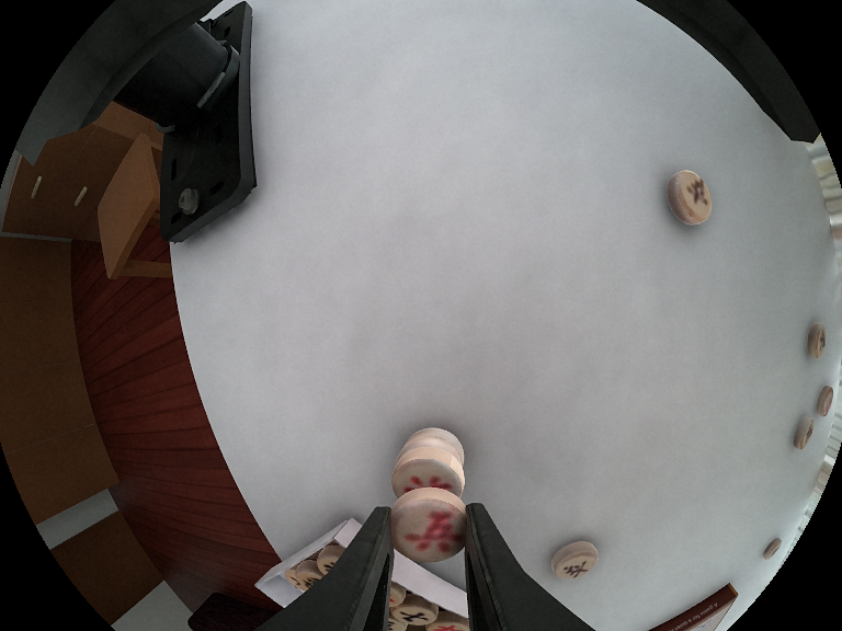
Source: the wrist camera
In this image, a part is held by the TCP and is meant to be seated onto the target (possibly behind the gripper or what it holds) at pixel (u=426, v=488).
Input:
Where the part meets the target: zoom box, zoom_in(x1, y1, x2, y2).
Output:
zoom_in(360, 430, 510, 580)
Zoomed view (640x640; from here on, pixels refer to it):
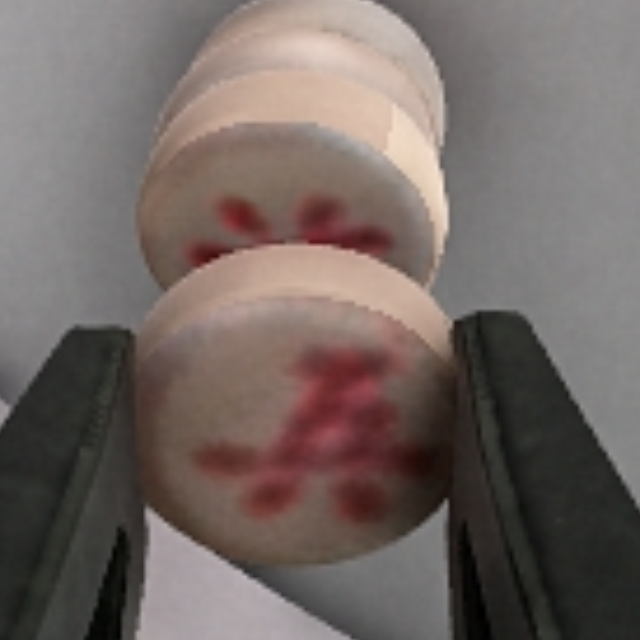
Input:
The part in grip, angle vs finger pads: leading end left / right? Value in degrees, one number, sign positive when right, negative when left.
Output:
0
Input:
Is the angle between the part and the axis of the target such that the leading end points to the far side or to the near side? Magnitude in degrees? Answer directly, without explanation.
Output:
12 deg to the far side
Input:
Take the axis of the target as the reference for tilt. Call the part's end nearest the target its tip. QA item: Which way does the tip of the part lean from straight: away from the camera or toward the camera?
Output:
The tip leans 12° away from the camera.
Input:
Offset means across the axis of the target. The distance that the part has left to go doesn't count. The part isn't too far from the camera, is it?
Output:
Yes, it is.
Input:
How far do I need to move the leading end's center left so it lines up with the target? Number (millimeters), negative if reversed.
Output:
3.0
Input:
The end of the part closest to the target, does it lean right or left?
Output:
It leans left.
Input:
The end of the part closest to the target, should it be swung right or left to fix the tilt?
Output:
It should be swung right.
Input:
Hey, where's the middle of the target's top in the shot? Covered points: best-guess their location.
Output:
(284, 248)
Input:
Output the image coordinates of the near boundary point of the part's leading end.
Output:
(323, 238)
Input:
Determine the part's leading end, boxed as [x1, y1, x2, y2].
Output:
[130, 237, 461, 505]
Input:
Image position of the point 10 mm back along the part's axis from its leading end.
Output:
(294, 444)
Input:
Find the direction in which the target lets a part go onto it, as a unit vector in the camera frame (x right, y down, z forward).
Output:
[0.14, -0.05, 0.99]
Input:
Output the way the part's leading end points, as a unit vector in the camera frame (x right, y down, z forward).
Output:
[0.04, 0.14, 0.99]
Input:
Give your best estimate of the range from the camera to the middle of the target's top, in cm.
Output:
11.4 cm
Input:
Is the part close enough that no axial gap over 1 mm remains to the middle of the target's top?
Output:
No
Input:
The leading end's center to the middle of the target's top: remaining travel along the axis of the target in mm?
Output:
10.6 mm
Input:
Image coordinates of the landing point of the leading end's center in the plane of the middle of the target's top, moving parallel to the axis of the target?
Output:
(311, 301)
